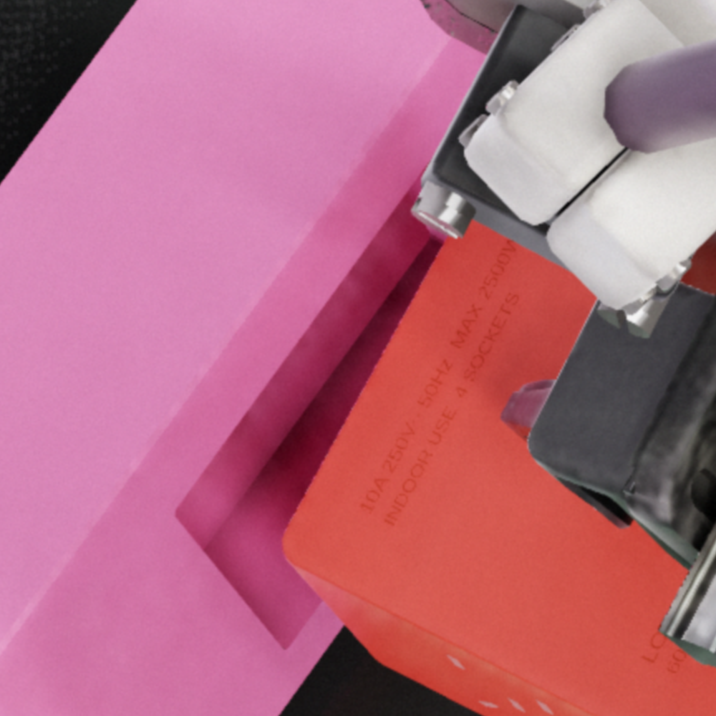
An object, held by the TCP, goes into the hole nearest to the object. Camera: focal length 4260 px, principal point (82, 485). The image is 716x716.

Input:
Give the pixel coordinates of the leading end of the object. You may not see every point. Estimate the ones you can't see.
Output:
(427, 408)
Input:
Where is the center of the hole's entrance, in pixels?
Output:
(365, 401)
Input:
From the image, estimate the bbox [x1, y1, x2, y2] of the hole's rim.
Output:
[172, 129, 539, 651]
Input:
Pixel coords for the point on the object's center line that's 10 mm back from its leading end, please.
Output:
(492, 439)
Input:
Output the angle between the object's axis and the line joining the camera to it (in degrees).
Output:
73
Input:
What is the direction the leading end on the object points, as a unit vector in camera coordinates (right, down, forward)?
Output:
[-0.83, -0.42, 0.35]
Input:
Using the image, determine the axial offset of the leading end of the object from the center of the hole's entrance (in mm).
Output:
8.7
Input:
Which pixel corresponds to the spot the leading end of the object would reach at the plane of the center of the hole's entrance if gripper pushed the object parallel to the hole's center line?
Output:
(375, 376)
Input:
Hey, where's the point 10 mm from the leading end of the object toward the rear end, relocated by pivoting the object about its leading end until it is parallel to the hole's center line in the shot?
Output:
(487, 445)
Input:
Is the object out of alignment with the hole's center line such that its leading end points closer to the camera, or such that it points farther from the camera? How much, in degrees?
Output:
5° closer
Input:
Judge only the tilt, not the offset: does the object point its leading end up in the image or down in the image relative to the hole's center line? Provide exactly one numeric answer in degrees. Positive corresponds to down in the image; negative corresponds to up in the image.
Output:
6
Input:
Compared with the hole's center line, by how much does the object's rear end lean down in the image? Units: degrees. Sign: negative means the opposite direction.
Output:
-6
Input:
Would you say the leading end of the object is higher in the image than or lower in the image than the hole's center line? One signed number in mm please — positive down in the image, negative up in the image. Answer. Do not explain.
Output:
-3.5
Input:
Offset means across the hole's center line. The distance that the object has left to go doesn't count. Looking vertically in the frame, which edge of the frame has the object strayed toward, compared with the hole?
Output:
The top edge
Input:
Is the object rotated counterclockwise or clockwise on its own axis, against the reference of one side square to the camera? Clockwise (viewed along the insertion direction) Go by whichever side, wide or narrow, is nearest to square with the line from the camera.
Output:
Clockwise
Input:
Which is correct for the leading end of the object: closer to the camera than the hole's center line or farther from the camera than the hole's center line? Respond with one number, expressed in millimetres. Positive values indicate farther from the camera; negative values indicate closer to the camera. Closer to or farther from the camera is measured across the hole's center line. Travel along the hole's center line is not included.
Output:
-1.7
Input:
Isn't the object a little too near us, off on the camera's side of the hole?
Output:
Yes
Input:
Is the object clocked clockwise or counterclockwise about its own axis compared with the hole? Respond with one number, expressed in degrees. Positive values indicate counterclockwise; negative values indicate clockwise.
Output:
3
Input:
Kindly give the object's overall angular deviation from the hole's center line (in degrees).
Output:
7
